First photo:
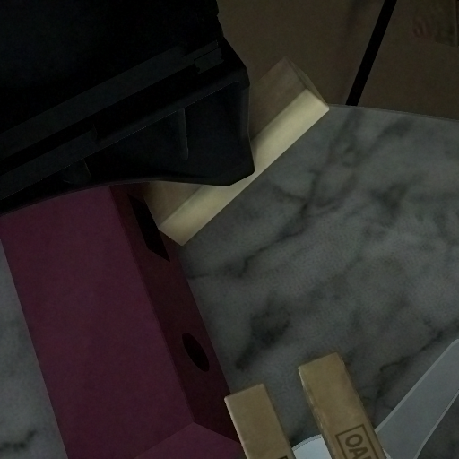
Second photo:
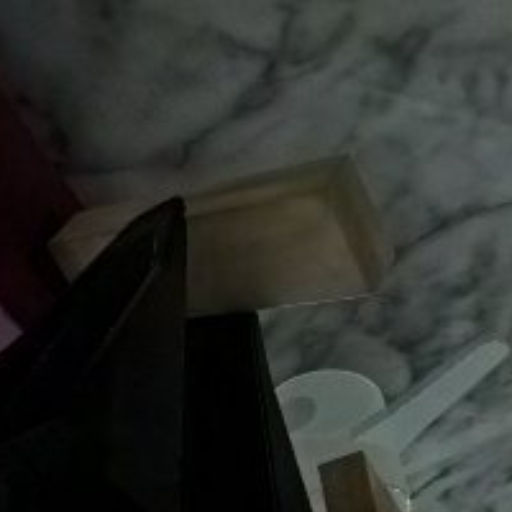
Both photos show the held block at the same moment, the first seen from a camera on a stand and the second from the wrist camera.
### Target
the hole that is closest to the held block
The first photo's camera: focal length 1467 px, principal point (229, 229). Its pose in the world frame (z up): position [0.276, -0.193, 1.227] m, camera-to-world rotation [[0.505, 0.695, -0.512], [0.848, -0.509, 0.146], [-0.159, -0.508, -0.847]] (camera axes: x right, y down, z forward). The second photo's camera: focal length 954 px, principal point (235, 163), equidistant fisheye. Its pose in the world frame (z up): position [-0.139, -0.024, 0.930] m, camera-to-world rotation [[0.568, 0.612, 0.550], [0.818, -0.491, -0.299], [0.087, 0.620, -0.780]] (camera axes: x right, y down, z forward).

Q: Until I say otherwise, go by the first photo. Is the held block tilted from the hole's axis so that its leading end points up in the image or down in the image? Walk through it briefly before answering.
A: Leading end at (160, 219)
50 mm back along its center line: (257, 128)
If it were straight, that would be at (269, 147)
The difference has a component of 22.2 px up in the image
At about 2.74 px/mm, that's 22.2 / 2.74 = 8.1 mm
Its back end leans asin(8.1 / 50) = 9° that way, so its leading end points down in the image
So: Down
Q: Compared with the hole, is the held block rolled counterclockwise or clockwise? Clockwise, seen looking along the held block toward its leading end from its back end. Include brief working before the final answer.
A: Across its leading end, its midline runs from (148, 210) to (173, 228)
Matched to the hole, that would run from (149, 213) to (171, 225)
So it's rolled about 15° clockwise
So: Clockwise
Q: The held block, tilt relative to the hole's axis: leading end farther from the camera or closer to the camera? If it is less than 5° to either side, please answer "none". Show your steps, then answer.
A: If it were straight, the held block would be seen about 72° from end-on
It's seen about 75° from end-on
Its back end leans 75 - 72 = 3° farther from the camera, so its leading end points closer to the camera
So: none
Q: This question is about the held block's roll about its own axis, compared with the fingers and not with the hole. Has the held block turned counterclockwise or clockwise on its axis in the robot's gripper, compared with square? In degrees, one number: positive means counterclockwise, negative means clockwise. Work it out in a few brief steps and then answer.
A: Across its leading end, its midline runs from (148, 210) to (173, 228)
Square in the fingers, that would run from (149, 212) to (171, 225)
So it's rolled about 13° clockwise
So: -13
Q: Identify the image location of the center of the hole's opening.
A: (148, 227)
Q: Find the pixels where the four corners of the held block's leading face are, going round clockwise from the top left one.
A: (139, 191), (164, 209), (182, 247), (156, 229)
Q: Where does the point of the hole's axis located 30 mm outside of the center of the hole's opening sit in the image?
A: (212, 185)
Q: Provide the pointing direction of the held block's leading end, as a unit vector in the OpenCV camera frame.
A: [-0.72, 0.66, 0.22]
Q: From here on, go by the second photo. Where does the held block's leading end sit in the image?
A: (86, 269)
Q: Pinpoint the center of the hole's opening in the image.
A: (67, 270)
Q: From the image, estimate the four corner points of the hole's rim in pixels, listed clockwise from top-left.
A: (51, 208), (104, 278), (82, 330), (25, 260)
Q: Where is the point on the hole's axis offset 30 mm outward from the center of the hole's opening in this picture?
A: (172, 264)
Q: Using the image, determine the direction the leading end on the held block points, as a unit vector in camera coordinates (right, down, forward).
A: [-0.79, 0.18, 0.58]
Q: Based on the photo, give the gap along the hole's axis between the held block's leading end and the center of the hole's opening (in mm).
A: 5.8 mm
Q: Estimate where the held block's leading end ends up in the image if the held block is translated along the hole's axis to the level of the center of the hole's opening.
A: (66, 270)
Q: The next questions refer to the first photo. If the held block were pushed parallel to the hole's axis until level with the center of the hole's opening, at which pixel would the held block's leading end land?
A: (148, 227)
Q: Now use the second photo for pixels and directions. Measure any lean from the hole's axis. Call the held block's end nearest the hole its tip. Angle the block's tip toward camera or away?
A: toward
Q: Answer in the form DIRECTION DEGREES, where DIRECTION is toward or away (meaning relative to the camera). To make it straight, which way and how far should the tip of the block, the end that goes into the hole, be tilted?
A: toward 9
